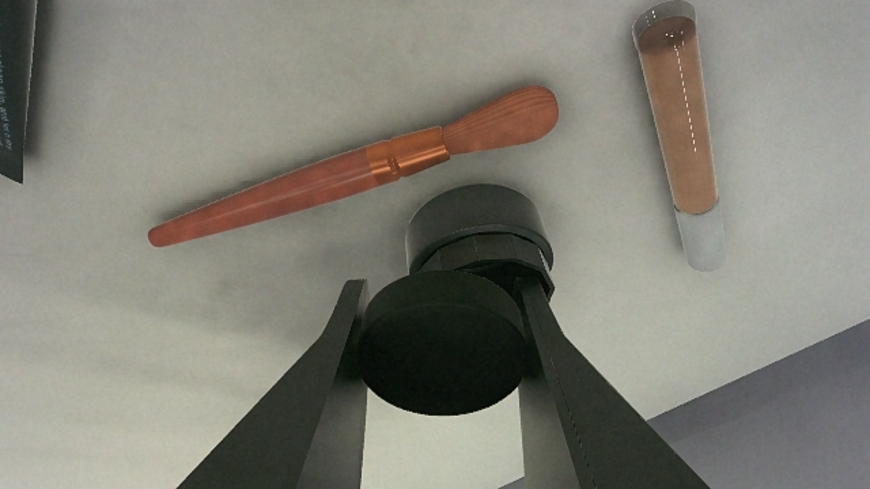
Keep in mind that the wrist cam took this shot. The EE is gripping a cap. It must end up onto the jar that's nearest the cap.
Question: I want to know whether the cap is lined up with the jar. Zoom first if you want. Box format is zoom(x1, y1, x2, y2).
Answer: zoom(290, 79, 700, 489)
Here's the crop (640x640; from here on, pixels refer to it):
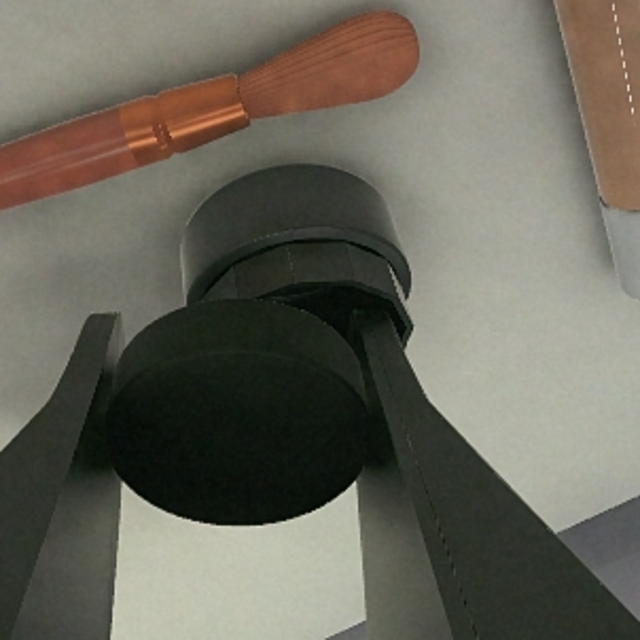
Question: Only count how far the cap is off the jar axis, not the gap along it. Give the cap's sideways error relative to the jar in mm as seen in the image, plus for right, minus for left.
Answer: -15 mm
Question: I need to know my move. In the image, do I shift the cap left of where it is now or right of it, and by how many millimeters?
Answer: Right of it, 15 mm
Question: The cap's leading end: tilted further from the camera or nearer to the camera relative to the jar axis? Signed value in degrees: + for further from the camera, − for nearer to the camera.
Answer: +13.7
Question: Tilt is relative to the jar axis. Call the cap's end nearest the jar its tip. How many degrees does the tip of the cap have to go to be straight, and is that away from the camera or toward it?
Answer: 13.7°, toward the camera
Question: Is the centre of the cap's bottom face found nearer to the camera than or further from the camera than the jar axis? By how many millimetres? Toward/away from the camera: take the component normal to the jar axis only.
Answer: 0 mm
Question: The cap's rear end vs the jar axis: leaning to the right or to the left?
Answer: Left
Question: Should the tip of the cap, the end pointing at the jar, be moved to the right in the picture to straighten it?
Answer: No
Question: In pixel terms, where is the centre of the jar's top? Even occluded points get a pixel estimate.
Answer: (308, 347)
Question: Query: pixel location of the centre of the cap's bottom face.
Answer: (238, 393)
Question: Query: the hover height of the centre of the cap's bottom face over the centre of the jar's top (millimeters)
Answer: 8 mm
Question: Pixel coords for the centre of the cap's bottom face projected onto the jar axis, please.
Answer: (314, 380)
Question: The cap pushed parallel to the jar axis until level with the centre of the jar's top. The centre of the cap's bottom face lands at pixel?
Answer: (233, 360)
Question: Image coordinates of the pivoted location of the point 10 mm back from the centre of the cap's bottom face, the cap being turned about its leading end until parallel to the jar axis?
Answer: (244, 441)
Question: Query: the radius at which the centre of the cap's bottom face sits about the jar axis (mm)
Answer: 15 mm
